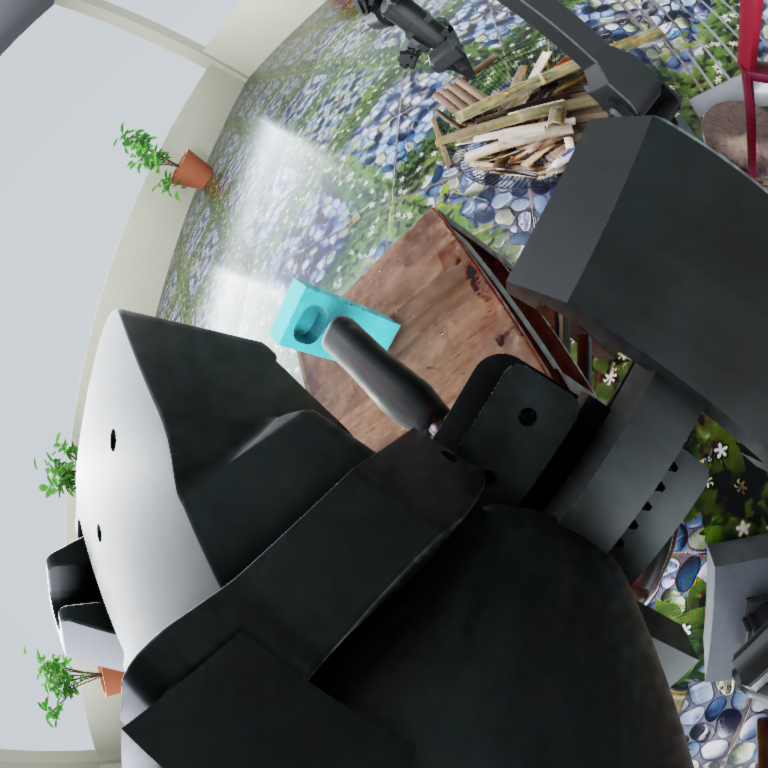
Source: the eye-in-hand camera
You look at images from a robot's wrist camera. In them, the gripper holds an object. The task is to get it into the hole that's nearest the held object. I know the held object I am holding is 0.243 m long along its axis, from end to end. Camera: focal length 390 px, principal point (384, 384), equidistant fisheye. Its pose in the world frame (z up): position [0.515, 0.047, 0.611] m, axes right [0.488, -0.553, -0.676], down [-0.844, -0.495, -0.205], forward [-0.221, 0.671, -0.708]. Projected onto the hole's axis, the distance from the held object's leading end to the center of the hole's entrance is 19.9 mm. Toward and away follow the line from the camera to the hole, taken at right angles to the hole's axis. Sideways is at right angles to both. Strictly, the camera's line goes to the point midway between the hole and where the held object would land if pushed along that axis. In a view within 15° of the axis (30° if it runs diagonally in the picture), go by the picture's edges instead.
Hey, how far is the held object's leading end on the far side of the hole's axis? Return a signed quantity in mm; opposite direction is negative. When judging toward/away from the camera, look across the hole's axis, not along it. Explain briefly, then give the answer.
Leading end at (337, 333), hole at (311, 324)
Gap along the axis ≈ 19.9 mm
Pushed straight in, it lands at (325, 323)
Its miss has a component of 9.6 px away from the camera
Scale that way ≈ 1.09 px/mm
Offset = 9.6 / 1.09 = 8.8 mm
Answer: +8.8
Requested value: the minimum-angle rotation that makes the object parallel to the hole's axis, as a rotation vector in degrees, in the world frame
[8, 0, -1]
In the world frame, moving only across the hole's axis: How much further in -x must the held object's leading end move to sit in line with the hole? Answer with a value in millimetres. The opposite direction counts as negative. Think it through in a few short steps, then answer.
Move down in the image ≈ 8.2 mm, along [-0.96, 0.00, 0.29]
Move away from the camera ≈ -8.8 mm, along [-0.29, 0.00, -0.96]
x: 8.2 × -0.96 + -8.8 × -0.29 = -5.3 mm
Answer: +5.3
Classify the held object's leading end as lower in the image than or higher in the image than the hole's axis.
higher
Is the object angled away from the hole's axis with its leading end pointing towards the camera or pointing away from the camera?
away
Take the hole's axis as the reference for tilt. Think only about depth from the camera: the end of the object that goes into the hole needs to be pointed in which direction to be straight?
Toward the camera
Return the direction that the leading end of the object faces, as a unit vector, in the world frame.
[-0.01, 0.99, -0.14]
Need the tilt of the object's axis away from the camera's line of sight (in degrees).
30°
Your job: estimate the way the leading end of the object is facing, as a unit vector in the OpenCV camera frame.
[-0.46, -0.45, 0.77]
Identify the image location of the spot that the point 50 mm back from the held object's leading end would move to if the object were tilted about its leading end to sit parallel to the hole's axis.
(375, 365)
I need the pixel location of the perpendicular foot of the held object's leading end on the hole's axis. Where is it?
(322, 335)
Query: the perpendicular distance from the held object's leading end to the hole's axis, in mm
12.1 mm
